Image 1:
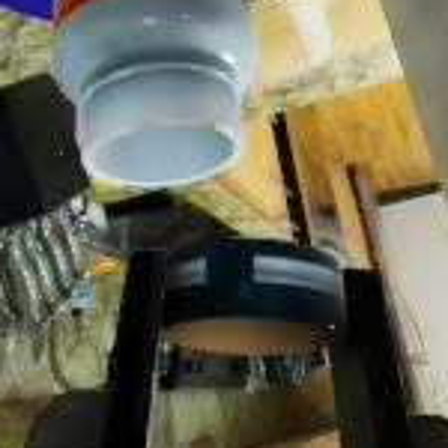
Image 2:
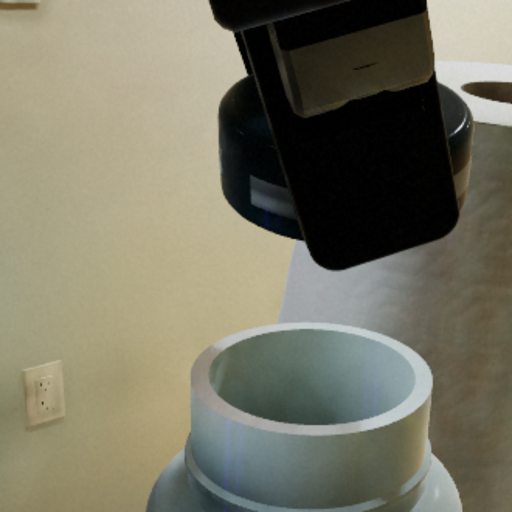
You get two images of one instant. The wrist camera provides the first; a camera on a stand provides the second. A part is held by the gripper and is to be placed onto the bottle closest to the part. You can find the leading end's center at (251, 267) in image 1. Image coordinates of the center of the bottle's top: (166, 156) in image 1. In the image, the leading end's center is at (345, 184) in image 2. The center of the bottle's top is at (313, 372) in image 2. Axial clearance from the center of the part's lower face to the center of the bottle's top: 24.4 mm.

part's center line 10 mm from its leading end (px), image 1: (250, 317)
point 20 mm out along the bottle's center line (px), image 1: (173, 247)
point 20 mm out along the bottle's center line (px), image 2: (319, 248)
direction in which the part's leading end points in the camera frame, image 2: [-0.09, 0.83, 0.55]
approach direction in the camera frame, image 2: [-0.09, 0.92, 0.38]
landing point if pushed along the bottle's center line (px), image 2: (338, 323)
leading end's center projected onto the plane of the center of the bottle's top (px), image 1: (235, 163)

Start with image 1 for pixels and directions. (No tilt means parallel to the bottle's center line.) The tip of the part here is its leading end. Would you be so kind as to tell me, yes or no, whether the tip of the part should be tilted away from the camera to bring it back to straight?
No

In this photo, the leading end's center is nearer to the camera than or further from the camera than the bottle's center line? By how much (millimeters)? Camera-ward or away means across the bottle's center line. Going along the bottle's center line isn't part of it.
further, 9.2 mm

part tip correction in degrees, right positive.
-9.9

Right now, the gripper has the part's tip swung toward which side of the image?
Right

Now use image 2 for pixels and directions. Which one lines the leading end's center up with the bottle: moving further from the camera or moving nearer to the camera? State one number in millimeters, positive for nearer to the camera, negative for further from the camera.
+18.0

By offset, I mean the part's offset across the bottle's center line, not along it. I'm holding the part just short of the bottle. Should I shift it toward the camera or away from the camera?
I should shift it toward the camera.

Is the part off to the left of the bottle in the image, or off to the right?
It's off to the right.

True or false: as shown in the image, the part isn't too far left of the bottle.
True

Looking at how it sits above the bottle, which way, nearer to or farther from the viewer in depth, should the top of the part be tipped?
Away from the viewer

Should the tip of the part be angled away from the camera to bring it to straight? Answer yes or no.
no

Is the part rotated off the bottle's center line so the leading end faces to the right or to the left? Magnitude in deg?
right, 1.2 degrees
